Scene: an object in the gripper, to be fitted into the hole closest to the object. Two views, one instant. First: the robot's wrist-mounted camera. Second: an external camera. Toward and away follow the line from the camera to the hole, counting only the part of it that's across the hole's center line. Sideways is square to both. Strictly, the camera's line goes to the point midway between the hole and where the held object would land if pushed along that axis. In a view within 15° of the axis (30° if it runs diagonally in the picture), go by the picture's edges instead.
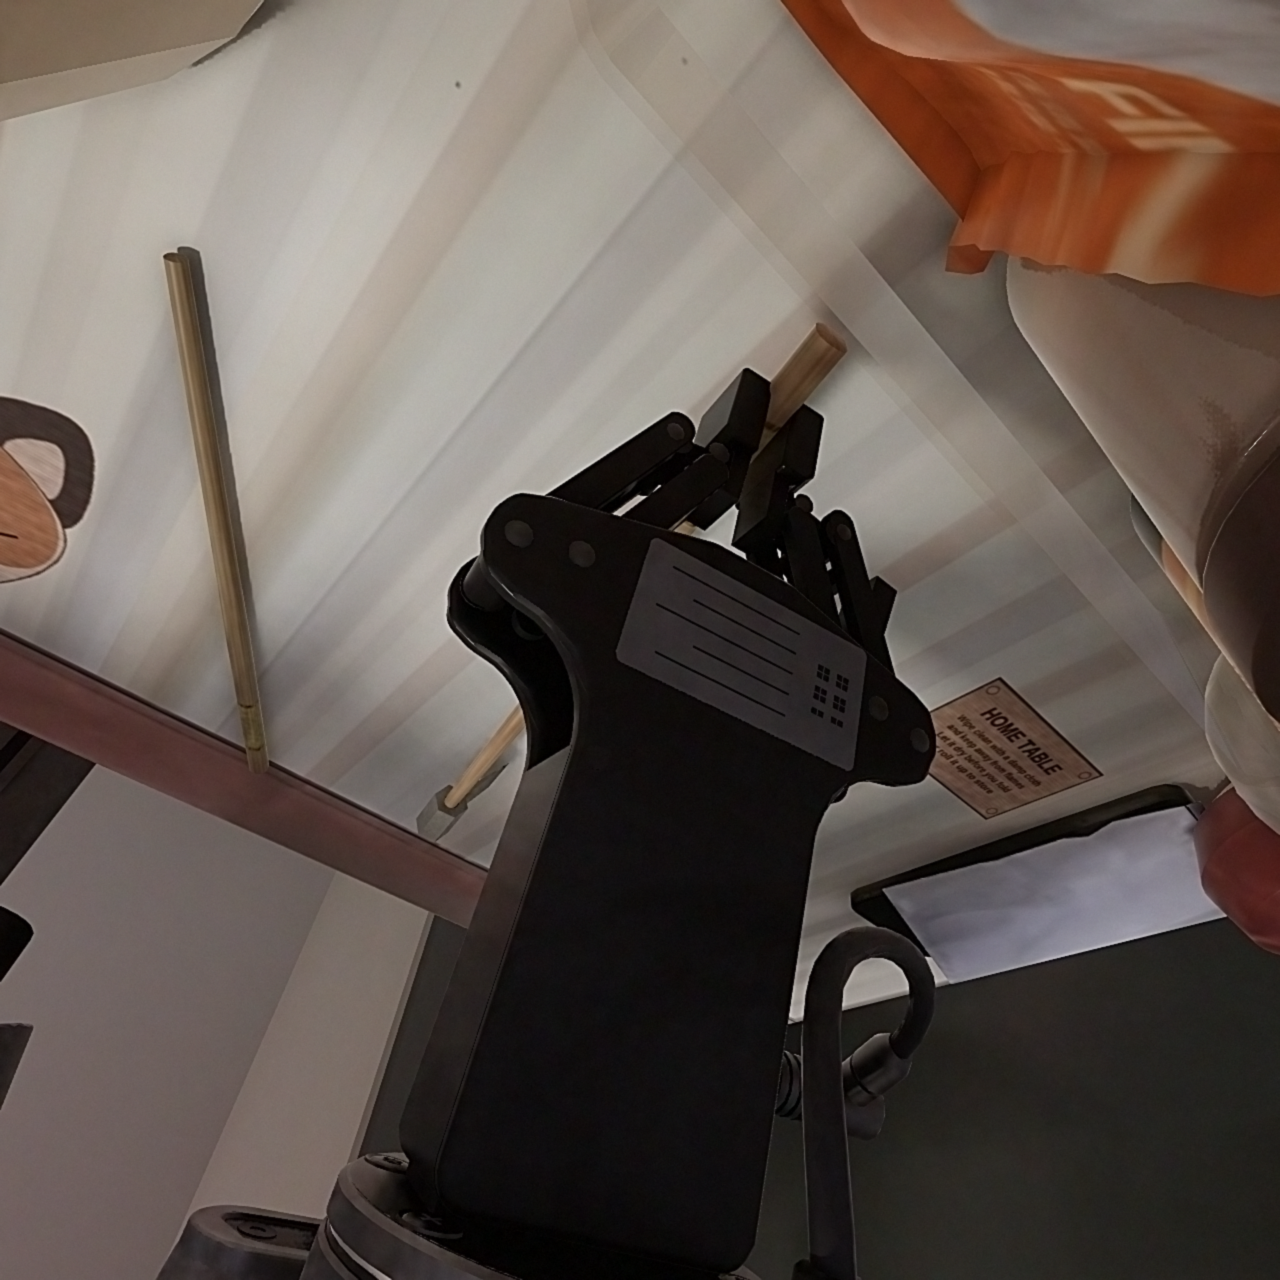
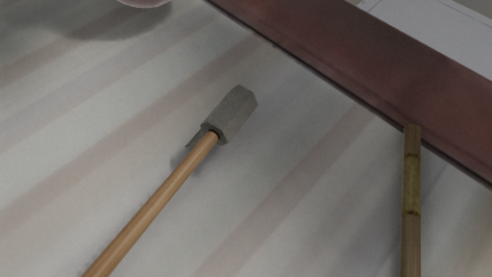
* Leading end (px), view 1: (450, 801)
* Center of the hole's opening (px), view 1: (451, 800)
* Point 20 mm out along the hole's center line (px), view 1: (469, 779)
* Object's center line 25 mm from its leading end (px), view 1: (470, 777)
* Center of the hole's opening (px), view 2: (214, 134)
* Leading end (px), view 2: (213, 135)
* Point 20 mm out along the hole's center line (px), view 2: (186, 168)
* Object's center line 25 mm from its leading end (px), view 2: (177, 178)
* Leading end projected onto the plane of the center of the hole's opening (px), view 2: (215, 133)
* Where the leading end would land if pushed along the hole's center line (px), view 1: (449, 803)
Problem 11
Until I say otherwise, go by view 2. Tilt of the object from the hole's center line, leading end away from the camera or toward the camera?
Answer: Away
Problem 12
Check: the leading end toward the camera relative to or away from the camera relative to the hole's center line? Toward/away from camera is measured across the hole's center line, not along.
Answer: Toward
